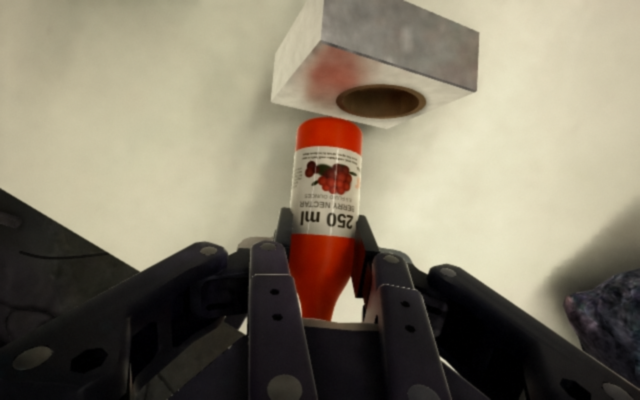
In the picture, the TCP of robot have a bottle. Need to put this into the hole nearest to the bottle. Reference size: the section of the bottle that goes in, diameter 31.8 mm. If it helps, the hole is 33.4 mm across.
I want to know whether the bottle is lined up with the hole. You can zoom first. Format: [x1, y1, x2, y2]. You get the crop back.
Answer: [150, 0, 490, 340]
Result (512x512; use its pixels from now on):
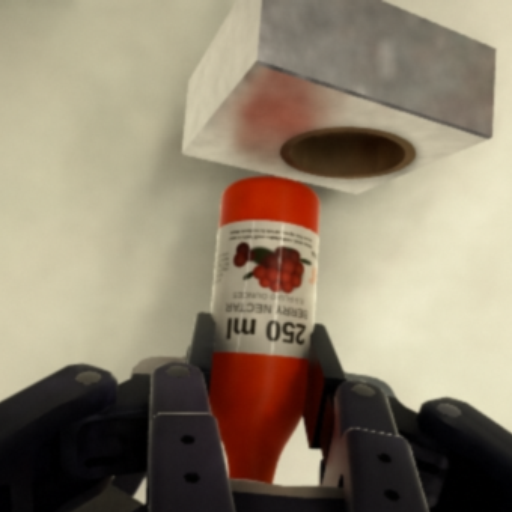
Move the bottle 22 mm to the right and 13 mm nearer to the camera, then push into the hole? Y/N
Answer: No. Swing the bottle's tail end 5.1° further from the camera, pivoting on its leading end. Then make that move, and push it straight in.
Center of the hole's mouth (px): (346, 156)
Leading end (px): (271, 192)
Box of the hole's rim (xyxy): [289, 131, 405, 175]
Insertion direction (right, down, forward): [0.08, -0.99, 0.08]
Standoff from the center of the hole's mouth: 8 mm
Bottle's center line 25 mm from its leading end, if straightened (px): (264, 269)
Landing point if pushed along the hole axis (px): (273, 168)
